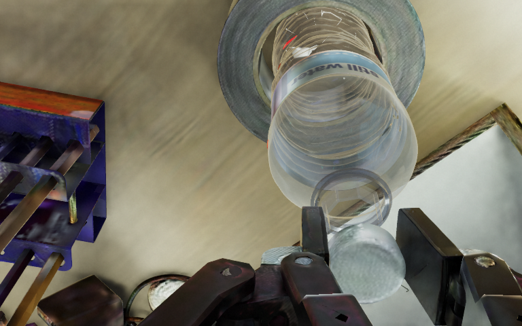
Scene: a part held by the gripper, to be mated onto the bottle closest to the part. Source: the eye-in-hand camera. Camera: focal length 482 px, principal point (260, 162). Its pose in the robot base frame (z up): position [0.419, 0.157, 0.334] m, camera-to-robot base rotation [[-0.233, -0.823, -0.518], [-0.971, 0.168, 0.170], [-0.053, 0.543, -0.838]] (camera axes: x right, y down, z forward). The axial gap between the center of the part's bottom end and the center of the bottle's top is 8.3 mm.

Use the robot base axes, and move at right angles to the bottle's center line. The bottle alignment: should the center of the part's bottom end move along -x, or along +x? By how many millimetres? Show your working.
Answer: Move right ≈ -0.8 mm, along [0.00, -1.00, 0.00]
Move to the far side ≈ -9.4 mm, along [-1.00, 0.00, 0.00]
x: -0.8 × 0.0 + -9.4 × -1.0 = 9.4 mm
So: +x, 9.4 mm
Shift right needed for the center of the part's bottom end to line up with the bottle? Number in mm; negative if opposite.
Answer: -0.8
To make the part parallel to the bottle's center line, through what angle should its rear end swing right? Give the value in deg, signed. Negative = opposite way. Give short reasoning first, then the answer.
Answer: Leading end at (361, 255)
10 mm back along its center line: (366, 274)
If it were straight, that would be at (364, 277)
The difference has a component of 2.5 px right
At about 3.12 px/mm, that's 2.5 / 3.12 = 0.8 mm
Its rear end leans asin(0.8 / 10) = 5° that way, so its leading end points left
So: -5
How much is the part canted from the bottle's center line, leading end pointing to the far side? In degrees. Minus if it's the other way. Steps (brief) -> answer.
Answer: Leading end at (361, 255)
10 mm back along its center line: (366, 274)
If it were straight, that would be at (364, 277)
The difference has a component of 2.3 px to the near side
At about 2.18 px/mm, that's 2.3 / 2.18 = 1.1 mm
Its rear end leans asin(1.1 / 10) = 6° that way, so its leading end points to the far side
So: 6
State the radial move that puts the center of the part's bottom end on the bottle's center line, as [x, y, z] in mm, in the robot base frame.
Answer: [9.4, 0.7, 0.0]
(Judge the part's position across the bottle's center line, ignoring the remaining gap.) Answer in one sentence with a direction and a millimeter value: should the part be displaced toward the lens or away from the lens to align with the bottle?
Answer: It should be displaced 9.4 mm toward the lens.
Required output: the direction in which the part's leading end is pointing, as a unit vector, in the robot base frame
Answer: [-0.11, 0.08, -0.99]
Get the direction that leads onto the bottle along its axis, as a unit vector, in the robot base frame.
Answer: [0.00, 0.00, -1.00]
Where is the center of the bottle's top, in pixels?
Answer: (352, 219)
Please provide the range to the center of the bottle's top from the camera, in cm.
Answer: 17.2 cm
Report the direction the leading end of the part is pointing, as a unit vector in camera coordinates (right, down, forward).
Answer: [0.00, -0.44, 0.90]
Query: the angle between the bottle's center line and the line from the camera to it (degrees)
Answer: 40°
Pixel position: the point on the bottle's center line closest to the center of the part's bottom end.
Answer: (355, 235)
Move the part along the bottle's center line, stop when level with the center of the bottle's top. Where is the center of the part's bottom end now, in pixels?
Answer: (358, 239)
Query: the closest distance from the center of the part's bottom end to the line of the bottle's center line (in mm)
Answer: 9.4 mm
